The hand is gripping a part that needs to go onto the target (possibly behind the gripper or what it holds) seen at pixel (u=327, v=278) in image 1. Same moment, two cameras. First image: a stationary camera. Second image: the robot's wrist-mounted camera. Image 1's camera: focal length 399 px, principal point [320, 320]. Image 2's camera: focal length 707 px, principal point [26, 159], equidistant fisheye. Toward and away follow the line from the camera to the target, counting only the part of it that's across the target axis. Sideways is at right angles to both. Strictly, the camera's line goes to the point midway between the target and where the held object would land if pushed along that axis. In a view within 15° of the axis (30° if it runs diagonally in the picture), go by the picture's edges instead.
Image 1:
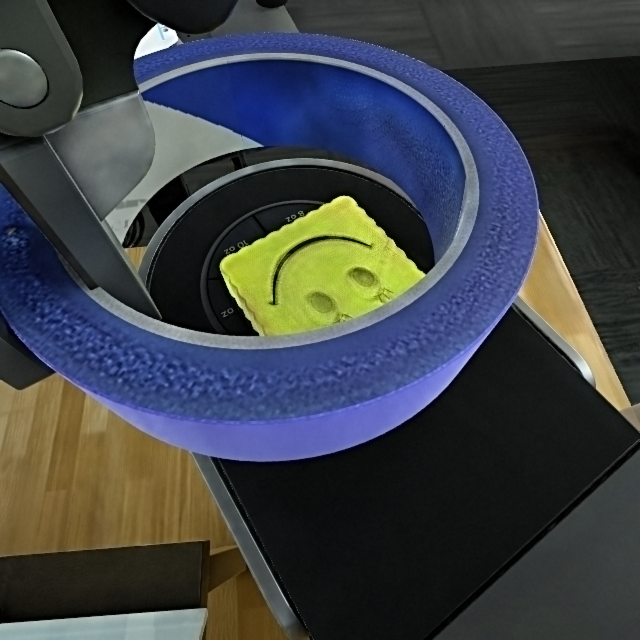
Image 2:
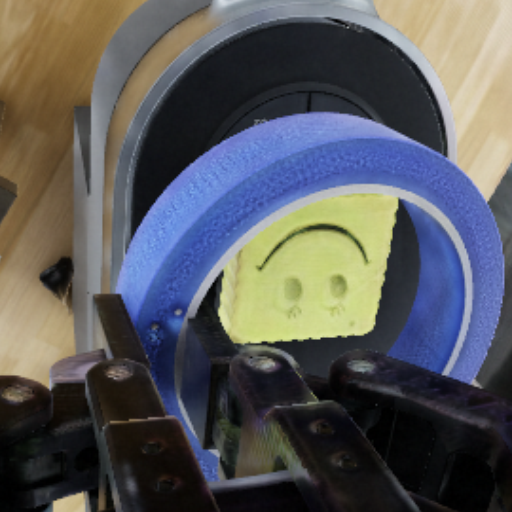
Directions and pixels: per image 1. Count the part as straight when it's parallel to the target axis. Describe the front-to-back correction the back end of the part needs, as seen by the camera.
Leaning toward the camera

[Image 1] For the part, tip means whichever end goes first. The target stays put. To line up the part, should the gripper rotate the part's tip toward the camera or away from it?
Rotate the tip 4° away from the camera.

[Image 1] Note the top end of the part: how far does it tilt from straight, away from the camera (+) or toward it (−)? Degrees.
4°

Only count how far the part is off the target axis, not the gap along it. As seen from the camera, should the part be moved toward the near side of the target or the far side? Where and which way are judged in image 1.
far

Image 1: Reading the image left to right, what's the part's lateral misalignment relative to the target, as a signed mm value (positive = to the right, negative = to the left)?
-12.9 mm

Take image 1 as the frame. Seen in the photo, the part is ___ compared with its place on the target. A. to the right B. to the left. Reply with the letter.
B
